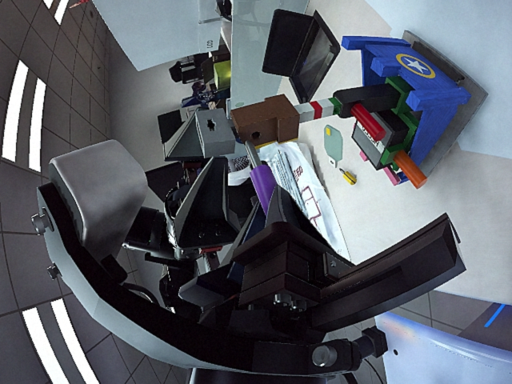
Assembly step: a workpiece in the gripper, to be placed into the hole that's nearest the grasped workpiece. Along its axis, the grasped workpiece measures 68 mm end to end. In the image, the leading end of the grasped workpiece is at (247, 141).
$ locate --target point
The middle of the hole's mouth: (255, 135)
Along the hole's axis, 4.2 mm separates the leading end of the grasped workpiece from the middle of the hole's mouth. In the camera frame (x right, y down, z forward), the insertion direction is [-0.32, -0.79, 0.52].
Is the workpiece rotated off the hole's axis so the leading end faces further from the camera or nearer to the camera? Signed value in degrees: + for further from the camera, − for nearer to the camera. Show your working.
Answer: Leading end at (247, 141)
50 mm back along its center line: (269, 194)
If it were straight, that would be at (269, 191)
The difference has a component of 2.7 px further from the camera
At about 0.75 px/mm, that's 2.7 / 0.75 = 3.6 mm
Its tail end leans asin(3.6 / 50) = 4° that way, so its leading end points nearer to the camera
Answer: -4

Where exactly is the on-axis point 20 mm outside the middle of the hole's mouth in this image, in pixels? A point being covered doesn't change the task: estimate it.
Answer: (264, 152)

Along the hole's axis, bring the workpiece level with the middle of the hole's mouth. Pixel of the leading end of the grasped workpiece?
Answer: (245, 138)

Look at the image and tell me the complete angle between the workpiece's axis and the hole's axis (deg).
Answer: 4°
